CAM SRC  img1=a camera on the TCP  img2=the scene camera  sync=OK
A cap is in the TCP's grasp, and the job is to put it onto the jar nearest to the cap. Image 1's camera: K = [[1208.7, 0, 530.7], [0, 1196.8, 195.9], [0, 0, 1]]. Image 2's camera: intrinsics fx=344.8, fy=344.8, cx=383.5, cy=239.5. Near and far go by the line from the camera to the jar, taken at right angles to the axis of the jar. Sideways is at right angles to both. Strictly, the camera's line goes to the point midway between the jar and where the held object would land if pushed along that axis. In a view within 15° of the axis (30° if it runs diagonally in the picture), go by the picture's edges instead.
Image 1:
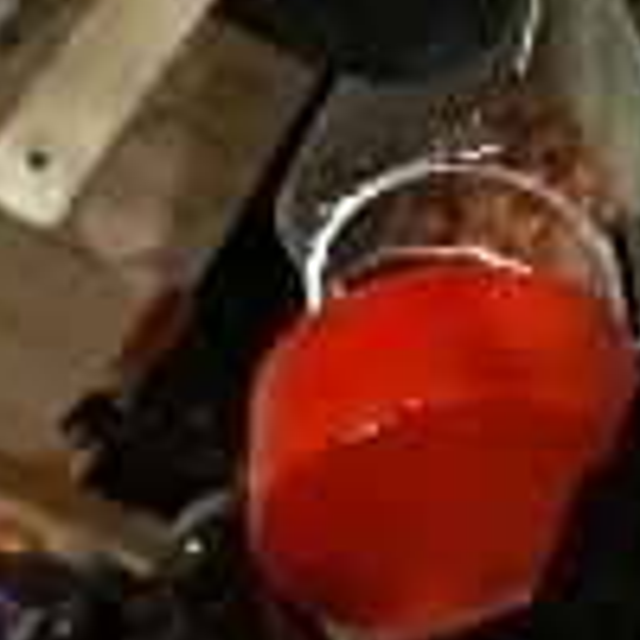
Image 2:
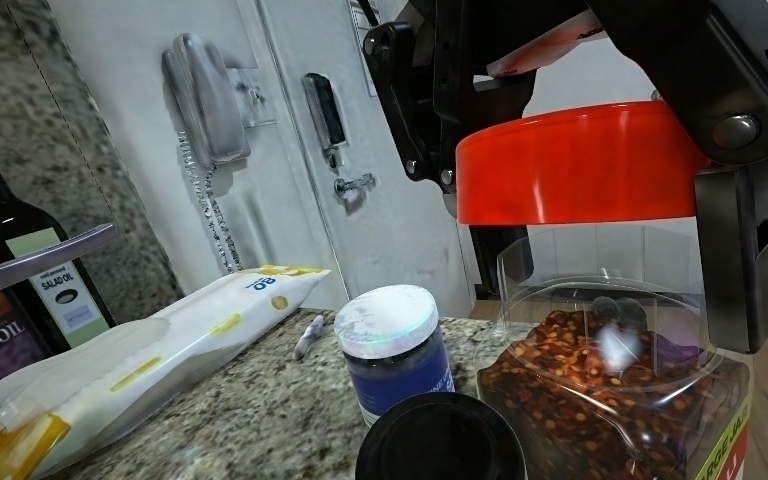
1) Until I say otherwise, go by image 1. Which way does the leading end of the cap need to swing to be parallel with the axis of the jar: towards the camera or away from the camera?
away

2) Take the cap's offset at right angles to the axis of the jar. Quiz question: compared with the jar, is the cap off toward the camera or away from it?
Toward it

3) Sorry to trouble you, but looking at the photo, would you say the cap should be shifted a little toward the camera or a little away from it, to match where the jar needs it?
away

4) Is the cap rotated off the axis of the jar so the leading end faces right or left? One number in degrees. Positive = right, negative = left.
-15

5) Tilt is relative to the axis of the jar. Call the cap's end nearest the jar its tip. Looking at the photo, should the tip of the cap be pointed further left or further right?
It should be pointed further right.
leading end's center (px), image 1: [452, 402]
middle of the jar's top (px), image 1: [447, 379]
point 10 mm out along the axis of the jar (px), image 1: [437, 420]
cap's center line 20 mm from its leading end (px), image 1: [465, 519]
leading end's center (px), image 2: [565, 218]
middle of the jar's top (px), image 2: [591, 255]
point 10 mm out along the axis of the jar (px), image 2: [589, 220]
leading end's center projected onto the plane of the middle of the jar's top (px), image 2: [568, 257]
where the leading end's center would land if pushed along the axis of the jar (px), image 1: [462, 355]
